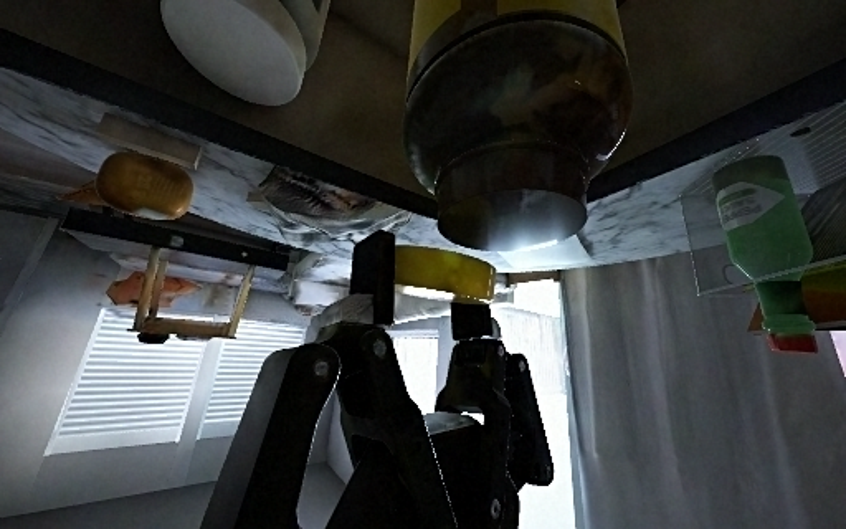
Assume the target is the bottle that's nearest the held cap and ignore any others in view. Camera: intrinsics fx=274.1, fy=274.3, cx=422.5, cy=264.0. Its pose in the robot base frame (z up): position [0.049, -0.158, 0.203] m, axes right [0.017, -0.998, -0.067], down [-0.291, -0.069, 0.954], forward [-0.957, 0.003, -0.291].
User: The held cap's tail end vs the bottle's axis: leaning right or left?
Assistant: Left

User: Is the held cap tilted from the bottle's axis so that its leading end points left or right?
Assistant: Right

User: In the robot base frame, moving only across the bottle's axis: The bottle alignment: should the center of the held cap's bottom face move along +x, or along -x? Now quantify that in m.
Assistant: 0.033 m +x

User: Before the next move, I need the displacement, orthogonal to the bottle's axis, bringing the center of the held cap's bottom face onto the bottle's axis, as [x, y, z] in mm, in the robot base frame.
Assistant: [32.8, -24.0, 0.0]

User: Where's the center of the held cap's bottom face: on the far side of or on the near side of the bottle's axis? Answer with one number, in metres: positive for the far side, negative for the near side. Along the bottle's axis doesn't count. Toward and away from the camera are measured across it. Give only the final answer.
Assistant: 0.029

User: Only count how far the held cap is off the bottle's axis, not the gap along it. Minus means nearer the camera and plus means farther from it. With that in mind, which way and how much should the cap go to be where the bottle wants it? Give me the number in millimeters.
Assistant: -29 mm

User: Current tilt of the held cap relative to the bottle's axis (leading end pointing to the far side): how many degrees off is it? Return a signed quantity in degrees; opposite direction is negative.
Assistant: -5

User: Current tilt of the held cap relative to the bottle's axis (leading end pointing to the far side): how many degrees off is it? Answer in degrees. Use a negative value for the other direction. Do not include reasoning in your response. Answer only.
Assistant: -5

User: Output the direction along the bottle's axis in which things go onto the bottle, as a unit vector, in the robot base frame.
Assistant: [0.00, 0.00, -1.00]

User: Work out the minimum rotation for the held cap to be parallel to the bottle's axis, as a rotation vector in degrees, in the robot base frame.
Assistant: [6, 6, 0]

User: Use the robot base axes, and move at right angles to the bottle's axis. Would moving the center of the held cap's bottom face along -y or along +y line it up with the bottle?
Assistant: -y
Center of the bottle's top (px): (506, 228)
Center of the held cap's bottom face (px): (434, 262)
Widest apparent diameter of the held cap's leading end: 124 px
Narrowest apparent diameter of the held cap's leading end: 25 px
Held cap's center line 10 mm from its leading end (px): (430, 283)
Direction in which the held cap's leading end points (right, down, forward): [0.17, -0.97, 0.19]
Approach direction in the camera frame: [0.07, -0.95, 0.29]
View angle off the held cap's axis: 79°
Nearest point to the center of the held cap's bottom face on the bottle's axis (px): (507, 239)
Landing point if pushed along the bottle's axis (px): (434, 254)
